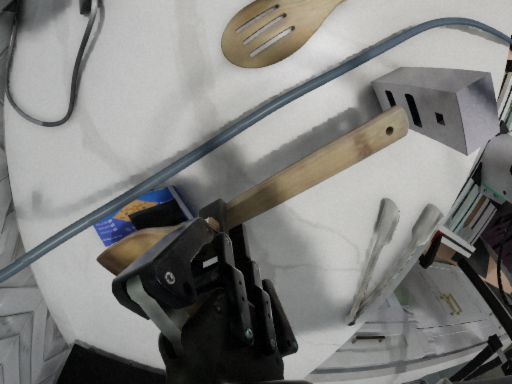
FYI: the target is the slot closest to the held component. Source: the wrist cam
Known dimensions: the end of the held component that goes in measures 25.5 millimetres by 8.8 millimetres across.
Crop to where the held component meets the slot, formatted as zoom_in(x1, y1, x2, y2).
zoom_in(290, 80, 440, 230)
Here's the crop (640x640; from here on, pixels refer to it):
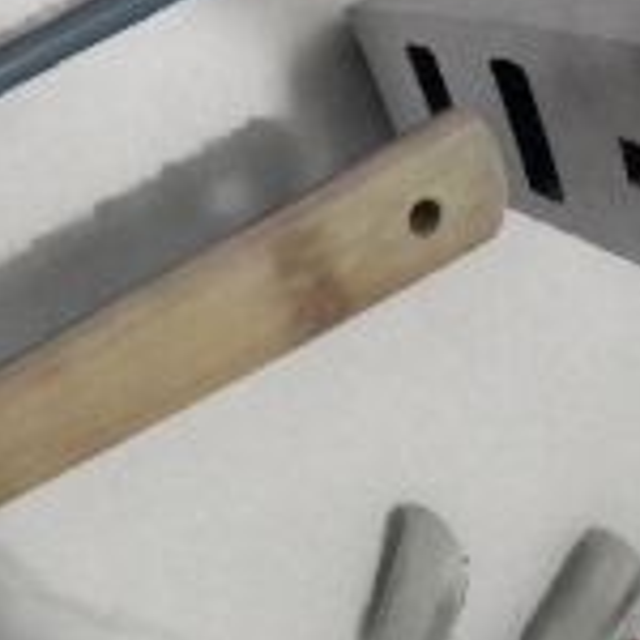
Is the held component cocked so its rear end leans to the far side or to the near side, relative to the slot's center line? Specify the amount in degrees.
1 degree to the near side
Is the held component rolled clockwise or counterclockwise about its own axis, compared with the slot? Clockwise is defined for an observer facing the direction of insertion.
Clockwise
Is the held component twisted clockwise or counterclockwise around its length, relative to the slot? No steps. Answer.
Clockwise
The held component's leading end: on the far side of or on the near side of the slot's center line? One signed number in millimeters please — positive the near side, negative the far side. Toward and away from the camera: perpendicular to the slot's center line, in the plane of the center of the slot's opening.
3
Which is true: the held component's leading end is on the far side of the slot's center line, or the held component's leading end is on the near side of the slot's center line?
Near side
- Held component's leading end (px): (493, 159)
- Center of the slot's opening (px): (528, 131)
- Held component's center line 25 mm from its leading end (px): (385, 220)
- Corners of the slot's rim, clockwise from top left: (486, 56), (522, 63), (567, 207), (531, 193)
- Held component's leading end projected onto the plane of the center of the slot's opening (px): (539, 133)
